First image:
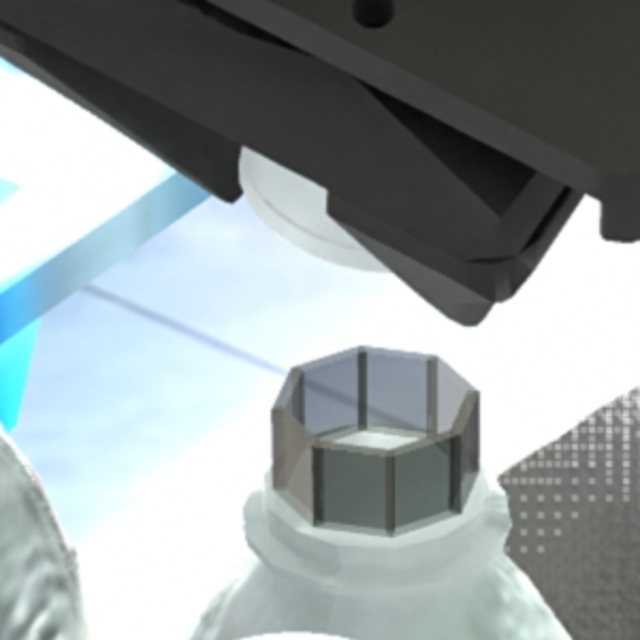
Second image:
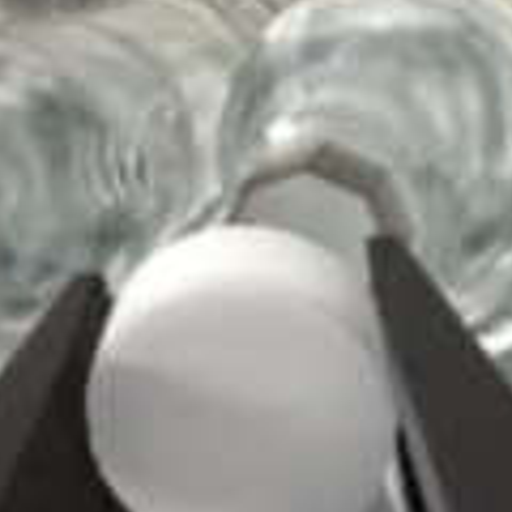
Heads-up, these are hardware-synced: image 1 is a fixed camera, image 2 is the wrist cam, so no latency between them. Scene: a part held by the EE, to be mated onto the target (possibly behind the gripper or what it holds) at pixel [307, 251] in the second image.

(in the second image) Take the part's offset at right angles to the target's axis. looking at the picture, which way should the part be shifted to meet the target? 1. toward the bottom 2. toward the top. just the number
2

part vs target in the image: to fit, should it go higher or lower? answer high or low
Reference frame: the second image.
high

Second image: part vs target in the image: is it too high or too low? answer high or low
low

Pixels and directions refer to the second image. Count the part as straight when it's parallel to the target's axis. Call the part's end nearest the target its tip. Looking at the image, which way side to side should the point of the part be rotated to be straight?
Right

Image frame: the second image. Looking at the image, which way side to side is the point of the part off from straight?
Left

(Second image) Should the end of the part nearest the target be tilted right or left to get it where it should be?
right
